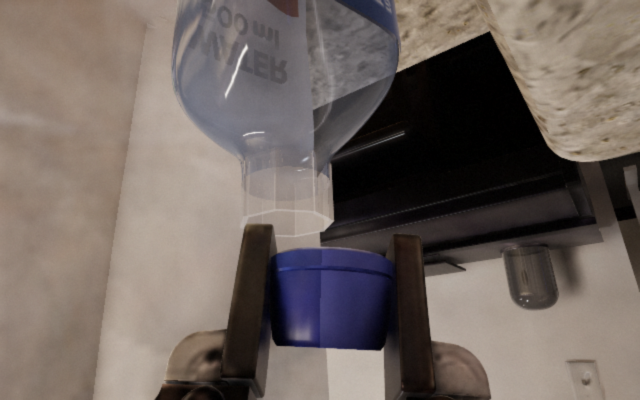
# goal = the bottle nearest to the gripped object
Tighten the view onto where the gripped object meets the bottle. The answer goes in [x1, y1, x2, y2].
[260, 130, 530, 400]
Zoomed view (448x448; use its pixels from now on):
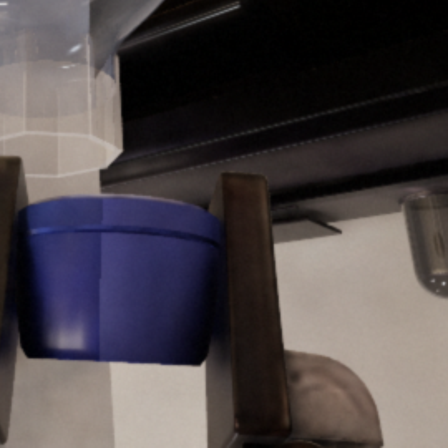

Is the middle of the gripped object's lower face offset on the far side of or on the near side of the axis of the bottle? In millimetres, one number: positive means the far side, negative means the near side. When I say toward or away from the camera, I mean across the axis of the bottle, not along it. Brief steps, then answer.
Leading end at [118, 215], bottle at [44, 156]
Gap along the axis ≈ 11.0 mm
Pushed straight on, it lands at [115, 149]
Its miss has a component of 5.7 px to the near side
Scale that way ≈ 1.84 px/mm
Offset = 5.7 / 1.84 = 3.1 mm
=> -3.1

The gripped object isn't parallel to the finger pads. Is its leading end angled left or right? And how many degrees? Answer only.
0°

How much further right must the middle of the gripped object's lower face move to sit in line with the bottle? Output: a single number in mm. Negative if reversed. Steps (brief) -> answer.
Leading end at [118, 215], bottle at [44, 156]
Gap along the axis ≈ 11.0 mm
Pushed straight on, it lands at [115, 149]
Its miss has a component of 71.1 px right
Scale that way ≈ 6.11 px/mm
Offset = 71.1 / 6.11 = 11.6 mm
=> -11.6

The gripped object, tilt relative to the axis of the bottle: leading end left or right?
Right

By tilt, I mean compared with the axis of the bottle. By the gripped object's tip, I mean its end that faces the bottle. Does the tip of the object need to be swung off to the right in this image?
No.
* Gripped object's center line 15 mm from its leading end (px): [114, 315]
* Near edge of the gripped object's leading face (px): [123, 191]
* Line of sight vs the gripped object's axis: 78°
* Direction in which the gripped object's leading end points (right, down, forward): [0.05, -0.94, 0.34]
